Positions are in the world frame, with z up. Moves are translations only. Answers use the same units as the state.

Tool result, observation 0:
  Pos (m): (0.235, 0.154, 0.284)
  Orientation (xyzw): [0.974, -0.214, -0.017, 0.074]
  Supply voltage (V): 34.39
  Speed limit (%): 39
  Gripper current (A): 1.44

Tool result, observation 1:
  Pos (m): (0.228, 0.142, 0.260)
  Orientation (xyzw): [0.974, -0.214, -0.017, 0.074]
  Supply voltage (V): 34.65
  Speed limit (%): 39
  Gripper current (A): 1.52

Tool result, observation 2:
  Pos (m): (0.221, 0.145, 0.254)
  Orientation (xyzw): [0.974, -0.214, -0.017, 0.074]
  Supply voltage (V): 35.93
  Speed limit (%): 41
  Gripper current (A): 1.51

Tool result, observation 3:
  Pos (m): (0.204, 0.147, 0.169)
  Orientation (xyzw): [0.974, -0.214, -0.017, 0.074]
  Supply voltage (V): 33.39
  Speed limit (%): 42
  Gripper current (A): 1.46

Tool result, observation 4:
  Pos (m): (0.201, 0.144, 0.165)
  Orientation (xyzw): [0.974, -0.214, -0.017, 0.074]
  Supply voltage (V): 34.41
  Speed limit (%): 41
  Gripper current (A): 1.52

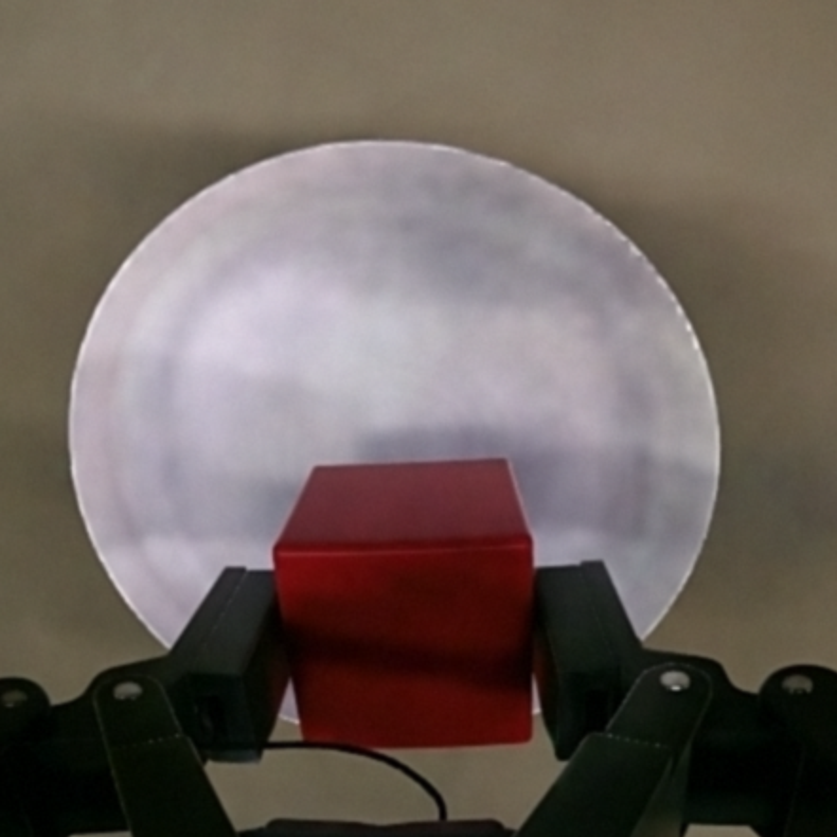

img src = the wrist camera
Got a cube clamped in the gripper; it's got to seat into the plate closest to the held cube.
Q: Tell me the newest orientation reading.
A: [0.974, -0.214, -0.017, 0.074]
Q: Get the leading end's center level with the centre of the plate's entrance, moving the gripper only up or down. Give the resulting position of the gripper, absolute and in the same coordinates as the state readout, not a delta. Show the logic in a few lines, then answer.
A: Now at (0.201, 0.144, 0.165)
Move by (0.000, 0.000, -0.017)
x: 0.201 + 0.000 = 0.201
y: 0.144 + 0.000 = 0.144
z: 0.165 - 0.017 = 0.148
Final answer: (0.201, 0.144, 0.148)
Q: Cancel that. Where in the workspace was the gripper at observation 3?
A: (0.204, 0.147, 0.169)
